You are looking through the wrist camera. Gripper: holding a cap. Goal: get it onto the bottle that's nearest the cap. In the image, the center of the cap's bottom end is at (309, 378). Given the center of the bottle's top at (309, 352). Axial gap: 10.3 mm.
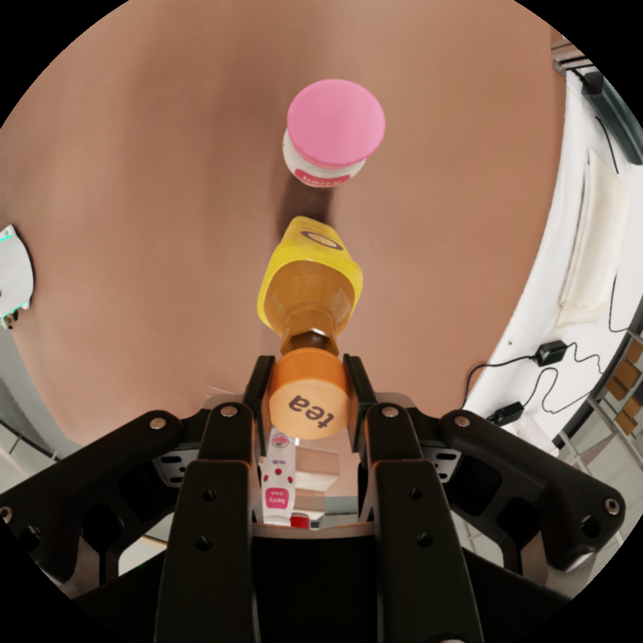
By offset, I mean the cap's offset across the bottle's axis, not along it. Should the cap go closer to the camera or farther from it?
Closer
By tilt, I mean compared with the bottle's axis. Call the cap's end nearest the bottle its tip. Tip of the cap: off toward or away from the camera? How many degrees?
Away, 5°
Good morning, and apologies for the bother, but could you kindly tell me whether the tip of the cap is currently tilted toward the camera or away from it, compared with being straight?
Away
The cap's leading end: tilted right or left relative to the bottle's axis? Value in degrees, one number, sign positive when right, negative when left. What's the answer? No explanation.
0
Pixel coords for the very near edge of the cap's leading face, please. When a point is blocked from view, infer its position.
(308, 346)
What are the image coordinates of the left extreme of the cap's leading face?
(272, 378)
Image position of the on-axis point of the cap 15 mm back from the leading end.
(309, 402)
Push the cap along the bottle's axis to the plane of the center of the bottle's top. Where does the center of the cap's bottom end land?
(308, 362)
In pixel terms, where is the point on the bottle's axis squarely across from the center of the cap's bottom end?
(310, 367)
